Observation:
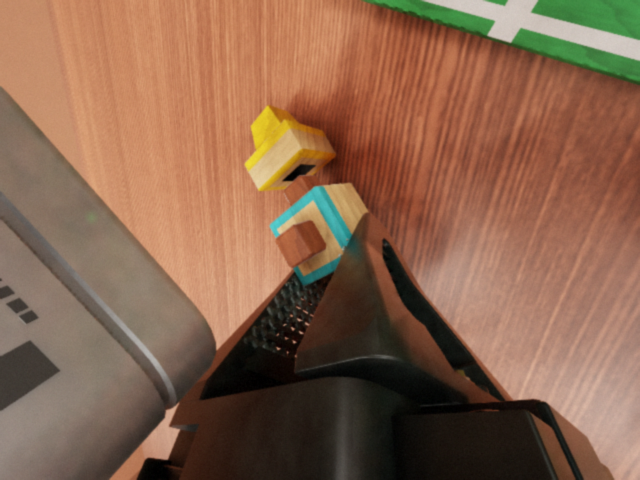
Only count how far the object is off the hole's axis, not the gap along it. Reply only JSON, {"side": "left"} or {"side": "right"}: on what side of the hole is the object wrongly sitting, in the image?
{"side": "left"}
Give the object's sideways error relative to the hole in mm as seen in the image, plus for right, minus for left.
-2 mm
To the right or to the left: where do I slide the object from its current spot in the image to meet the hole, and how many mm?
To the right, 2 mm
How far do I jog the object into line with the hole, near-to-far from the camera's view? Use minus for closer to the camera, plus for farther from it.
+7 mm
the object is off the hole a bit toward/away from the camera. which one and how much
toward, 7 mm
